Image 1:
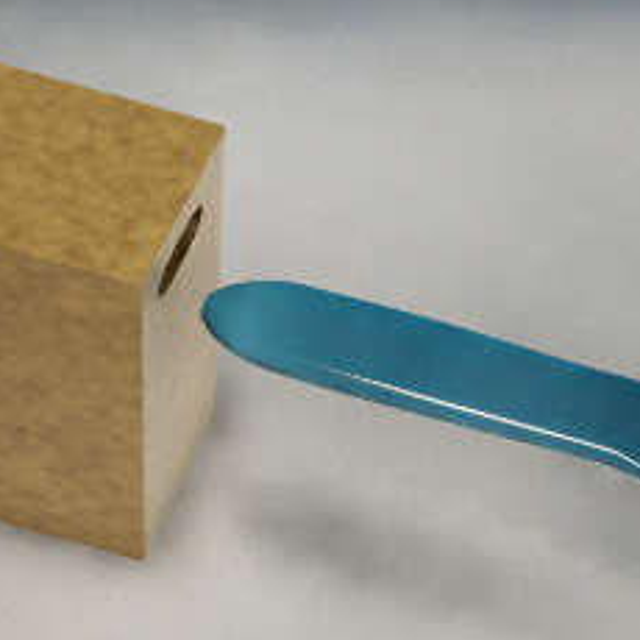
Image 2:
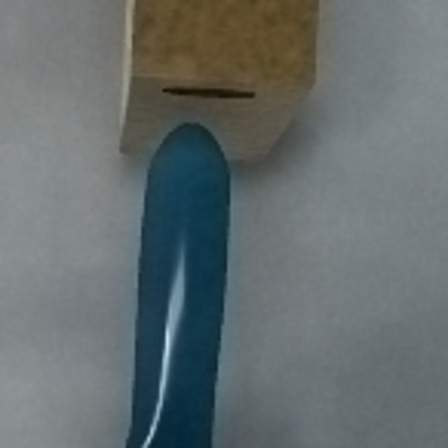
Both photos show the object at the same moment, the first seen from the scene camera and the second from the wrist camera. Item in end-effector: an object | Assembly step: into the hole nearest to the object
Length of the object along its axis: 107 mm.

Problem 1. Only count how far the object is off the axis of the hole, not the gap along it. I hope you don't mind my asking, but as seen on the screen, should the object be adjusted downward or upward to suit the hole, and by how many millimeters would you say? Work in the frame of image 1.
Upward, 4.9 mm
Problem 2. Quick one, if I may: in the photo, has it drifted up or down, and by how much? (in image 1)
Down, 4.9 mm
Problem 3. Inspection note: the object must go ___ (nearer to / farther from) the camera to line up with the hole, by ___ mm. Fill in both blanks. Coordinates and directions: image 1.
Nearer to, 2.2 mm
